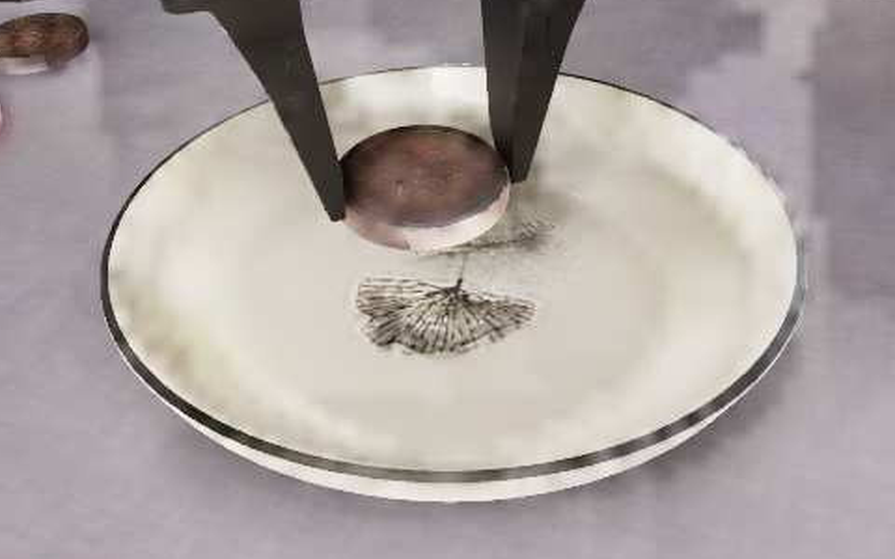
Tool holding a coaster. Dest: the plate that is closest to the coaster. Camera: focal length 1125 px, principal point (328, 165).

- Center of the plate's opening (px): (438, 221)
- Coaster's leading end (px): (420, 195)
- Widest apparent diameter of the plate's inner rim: 682 px
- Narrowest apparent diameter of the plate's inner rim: 399 px
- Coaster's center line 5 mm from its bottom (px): (419, 180)
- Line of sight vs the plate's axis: 55°
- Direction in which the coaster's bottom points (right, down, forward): [0.07, 0.79, 0.61]
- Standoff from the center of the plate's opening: 2.9 mm
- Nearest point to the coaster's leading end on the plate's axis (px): (438, 212)
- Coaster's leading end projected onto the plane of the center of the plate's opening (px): (420, 204)
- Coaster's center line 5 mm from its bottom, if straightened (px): (419, 179)

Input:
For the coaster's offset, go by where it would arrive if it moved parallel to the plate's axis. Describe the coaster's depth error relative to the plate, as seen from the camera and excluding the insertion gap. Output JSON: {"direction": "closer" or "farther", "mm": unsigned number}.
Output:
{"direction": "farther", "mm": 8.4}

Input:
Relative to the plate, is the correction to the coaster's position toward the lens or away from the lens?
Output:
Toward the lens

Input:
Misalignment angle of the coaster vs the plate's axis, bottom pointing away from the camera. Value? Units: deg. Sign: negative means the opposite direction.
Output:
5

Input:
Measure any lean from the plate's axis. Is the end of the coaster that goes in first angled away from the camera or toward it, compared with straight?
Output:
away
